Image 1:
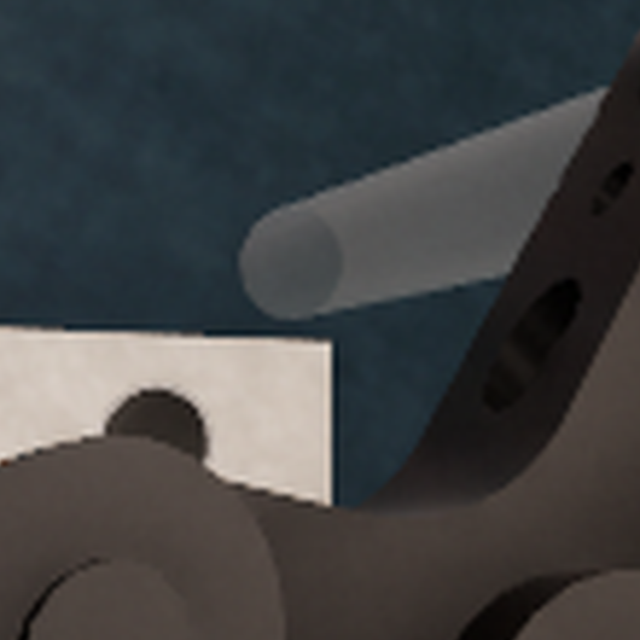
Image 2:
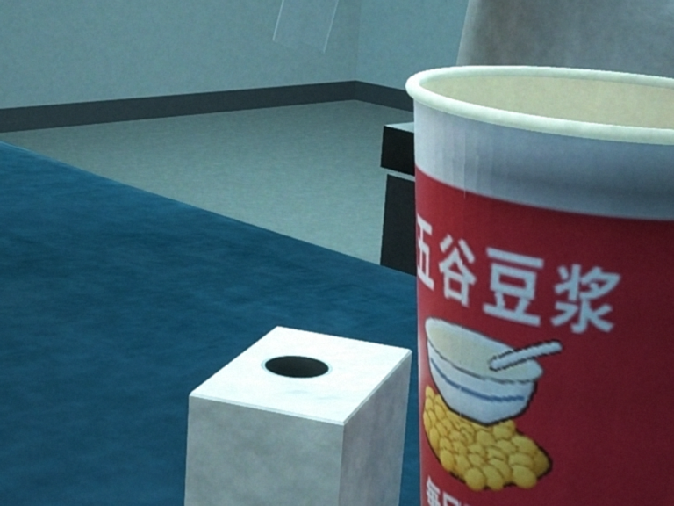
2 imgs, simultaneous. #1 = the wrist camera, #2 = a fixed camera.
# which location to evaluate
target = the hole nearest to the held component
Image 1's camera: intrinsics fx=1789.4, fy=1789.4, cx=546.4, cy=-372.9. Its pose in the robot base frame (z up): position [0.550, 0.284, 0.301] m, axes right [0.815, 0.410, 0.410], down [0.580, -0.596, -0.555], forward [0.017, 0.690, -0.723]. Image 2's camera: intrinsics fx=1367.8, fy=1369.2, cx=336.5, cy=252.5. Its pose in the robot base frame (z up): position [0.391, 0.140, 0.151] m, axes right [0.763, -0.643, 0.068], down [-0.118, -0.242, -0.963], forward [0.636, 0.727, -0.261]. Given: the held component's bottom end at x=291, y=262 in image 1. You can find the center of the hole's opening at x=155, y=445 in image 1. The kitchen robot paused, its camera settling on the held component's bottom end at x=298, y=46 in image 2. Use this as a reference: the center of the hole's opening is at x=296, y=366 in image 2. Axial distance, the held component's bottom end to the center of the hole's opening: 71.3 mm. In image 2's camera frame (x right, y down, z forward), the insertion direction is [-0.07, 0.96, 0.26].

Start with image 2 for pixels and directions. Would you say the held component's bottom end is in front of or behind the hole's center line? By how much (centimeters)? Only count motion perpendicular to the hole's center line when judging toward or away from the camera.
in front, 0.27 cm
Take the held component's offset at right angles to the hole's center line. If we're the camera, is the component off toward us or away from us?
toward us
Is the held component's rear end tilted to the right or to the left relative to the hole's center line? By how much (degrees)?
right, 11°
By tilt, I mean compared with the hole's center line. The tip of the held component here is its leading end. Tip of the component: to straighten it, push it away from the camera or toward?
Toward
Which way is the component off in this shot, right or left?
It's off to the left.
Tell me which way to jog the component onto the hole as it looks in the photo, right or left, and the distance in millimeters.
Right, 3.9 millimeters
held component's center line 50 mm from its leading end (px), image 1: x=488, y=205
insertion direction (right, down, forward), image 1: [-0.41, 0.56, 0.72]
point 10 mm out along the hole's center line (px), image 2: x=299, y=324
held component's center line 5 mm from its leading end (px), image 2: x=304, y=22
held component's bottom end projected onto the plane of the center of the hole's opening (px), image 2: x=278, y=369
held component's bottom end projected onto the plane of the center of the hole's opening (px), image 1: x=127, y=422
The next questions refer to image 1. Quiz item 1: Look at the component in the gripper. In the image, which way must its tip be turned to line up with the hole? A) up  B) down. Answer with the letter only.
B
